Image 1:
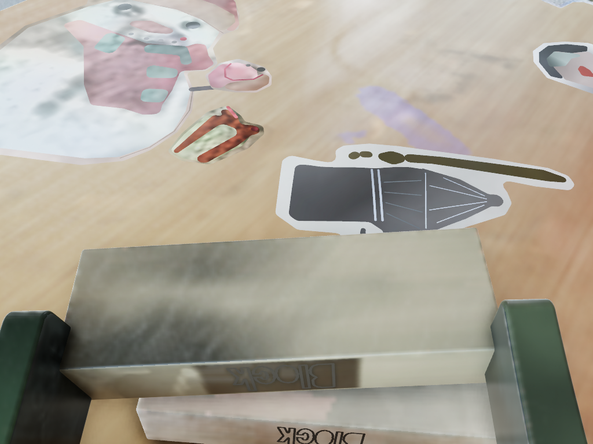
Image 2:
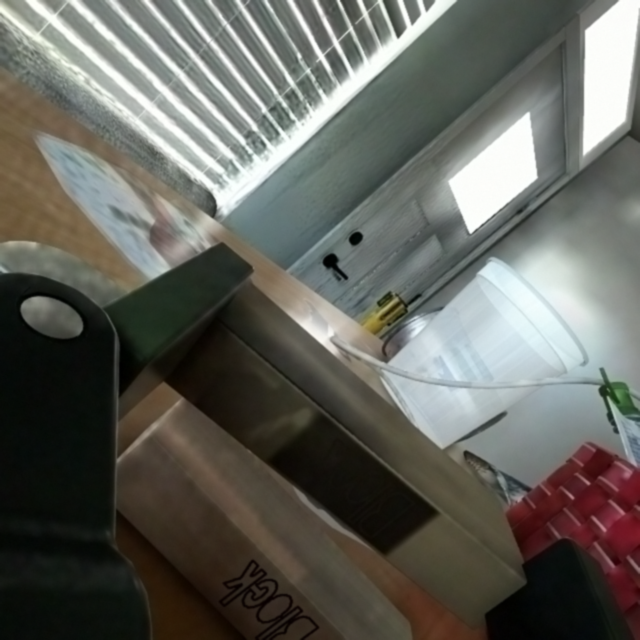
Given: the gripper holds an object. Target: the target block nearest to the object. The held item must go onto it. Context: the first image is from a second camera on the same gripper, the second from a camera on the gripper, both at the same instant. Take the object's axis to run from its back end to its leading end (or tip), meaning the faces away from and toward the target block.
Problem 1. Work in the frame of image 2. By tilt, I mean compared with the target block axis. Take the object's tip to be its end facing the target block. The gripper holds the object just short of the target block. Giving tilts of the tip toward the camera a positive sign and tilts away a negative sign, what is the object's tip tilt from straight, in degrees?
-8°
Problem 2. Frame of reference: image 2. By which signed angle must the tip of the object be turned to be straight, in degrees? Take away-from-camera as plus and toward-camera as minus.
-8°
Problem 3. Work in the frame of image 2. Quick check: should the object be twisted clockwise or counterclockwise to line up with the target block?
clockwise
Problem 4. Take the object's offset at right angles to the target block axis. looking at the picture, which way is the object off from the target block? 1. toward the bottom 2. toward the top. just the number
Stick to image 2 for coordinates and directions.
2
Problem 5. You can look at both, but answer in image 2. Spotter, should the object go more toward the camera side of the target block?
No
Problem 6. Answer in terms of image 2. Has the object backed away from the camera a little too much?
No
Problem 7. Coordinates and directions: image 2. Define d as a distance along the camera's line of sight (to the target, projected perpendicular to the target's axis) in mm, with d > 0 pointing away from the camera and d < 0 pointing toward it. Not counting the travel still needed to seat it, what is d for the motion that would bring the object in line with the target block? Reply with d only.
4
